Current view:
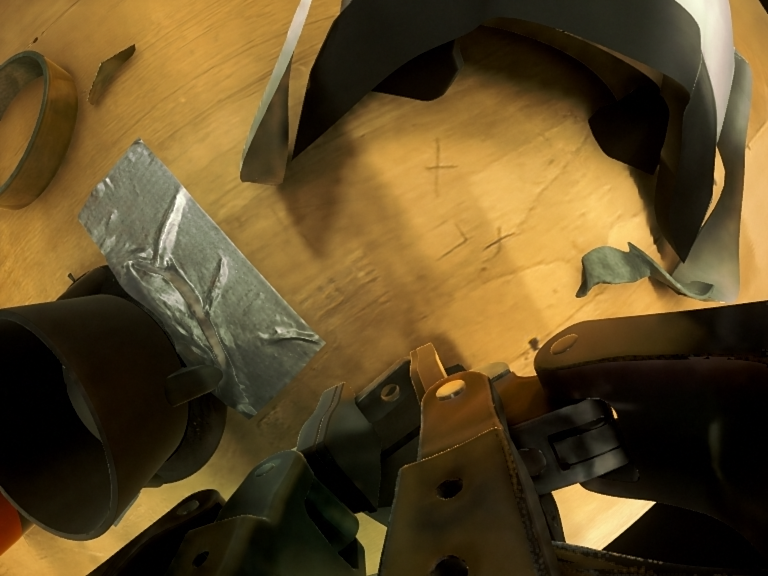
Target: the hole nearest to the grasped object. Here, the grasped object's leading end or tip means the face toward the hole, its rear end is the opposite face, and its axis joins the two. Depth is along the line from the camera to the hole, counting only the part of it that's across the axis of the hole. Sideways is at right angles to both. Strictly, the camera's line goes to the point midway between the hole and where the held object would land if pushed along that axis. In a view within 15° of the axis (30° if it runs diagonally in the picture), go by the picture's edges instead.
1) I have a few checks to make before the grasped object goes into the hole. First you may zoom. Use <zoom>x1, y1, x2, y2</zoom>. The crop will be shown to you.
<zoom>340, 320, 500, 480</zoom>
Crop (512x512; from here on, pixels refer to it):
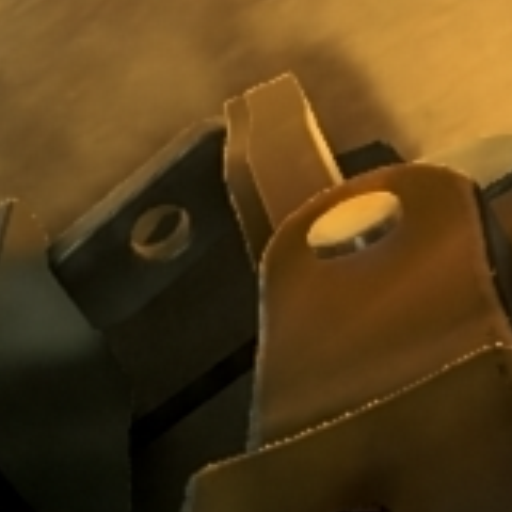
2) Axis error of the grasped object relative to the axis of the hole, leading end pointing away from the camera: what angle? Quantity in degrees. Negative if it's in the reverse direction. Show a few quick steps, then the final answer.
If it were straight, the grasped object would be seen about 54° from end-on
It's seen about 56° from end-on
Its rear end leans 56 - 54 = 2° farther from the camera, so its leading end points closer to the camera
Answer: -2
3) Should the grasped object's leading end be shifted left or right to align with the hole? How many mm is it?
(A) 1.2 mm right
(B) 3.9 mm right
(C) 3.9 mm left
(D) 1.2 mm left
C
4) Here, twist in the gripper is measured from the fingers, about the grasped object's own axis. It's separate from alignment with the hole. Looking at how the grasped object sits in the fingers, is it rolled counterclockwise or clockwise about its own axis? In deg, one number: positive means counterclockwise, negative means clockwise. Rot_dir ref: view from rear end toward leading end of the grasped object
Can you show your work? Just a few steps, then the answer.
Across its leading end, its midline runs from (99, 333) to (279, 181)
Square in the fingers, that would run from (95, 317) to (287, 195)
So it's rolled about 13° counterclockwise
Answer: 13
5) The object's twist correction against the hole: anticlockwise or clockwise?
The twist correction is clockwise.
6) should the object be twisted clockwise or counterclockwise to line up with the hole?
clockwise
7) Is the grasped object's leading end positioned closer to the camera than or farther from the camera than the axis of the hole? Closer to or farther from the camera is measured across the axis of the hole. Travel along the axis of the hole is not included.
farther
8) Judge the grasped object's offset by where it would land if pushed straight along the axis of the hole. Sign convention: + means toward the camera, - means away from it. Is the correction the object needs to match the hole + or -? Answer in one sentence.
The correction is +.
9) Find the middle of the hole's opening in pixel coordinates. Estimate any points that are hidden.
(236, 364)
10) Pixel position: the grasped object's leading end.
(189, 258)
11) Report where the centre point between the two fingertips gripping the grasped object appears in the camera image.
(172, 248)
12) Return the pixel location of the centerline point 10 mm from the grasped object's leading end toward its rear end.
(123, 190)
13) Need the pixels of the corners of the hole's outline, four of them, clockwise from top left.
(129, 426), (333, 275), (347, 296), (138, 450)
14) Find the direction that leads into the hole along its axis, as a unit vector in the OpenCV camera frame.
[0.58, 0.72, 0.37]
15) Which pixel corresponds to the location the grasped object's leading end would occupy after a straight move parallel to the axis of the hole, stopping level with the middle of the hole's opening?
(247, 317)
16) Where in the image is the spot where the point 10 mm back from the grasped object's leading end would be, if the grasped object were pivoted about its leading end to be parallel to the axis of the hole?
(123, 192)
